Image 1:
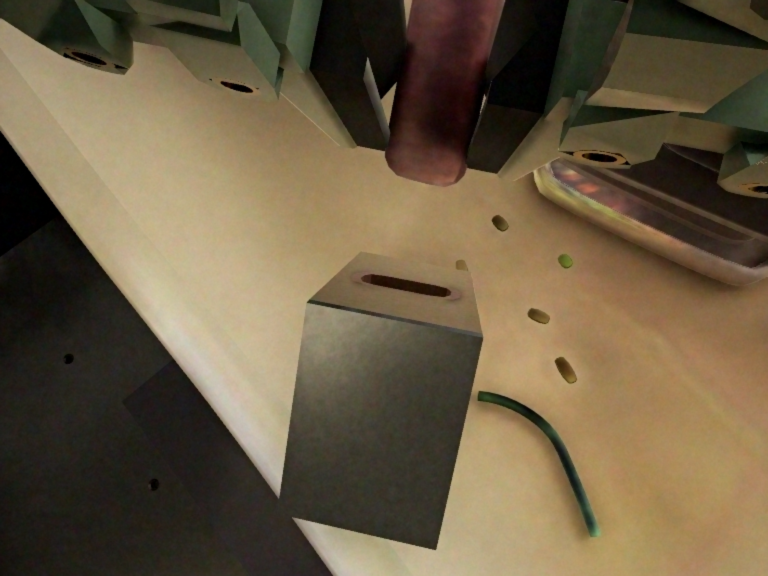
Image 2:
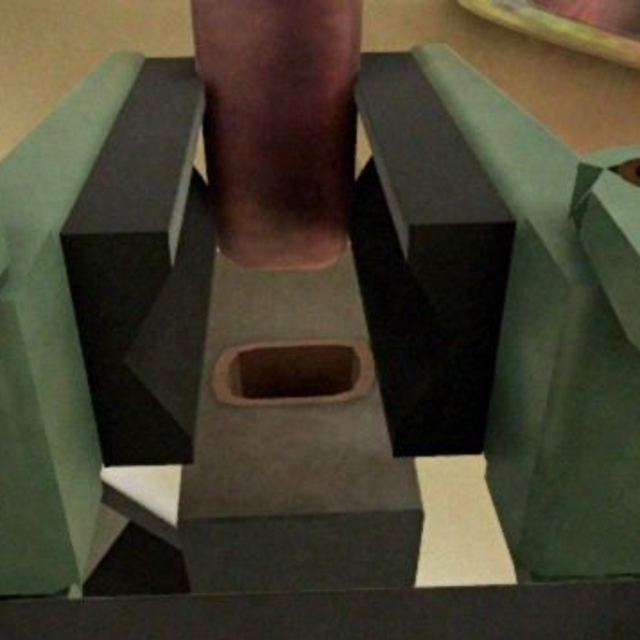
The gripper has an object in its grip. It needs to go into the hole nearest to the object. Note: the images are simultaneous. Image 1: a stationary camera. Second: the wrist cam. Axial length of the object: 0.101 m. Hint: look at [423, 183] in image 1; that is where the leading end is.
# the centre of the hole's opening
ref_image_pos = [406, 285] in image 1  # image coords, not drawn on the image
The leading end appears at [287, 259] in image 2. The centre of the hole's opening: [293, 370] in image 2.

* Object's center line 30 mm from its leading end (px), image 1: [451, 38]
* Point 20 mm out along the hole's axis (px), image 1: [421, 200]
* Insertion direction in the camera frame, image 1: [-0.17, 0.96, 0.23]
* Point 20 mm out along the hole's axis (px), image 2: [289, 270]
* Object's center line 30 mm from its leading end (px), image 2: [280, 41]
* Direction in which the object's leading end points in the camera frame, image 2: [0.02, 0.72, 0.70]
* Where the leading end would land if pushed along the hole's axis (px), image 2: [293, 382]
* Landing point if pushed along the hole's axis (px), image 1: [404, 287]
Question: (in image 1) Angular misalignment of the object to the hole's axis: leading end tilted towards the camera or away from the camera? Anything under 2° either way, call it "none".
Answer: none
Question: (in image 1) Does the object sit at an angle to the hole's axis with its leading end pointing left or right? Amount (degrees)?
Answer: Left, 1°
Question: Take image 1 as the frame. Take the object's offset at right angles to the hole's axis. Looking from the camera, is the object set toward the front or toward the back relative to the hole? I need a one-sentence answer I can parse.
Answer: It is set toward the front.
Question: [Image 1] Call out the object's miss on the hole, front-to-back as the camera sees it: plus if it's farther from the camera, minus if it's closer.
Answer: -2.6 mm
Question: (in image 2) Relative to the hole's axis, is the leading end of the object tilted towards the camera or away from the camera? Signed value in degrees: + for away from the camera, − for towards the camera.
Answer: 0
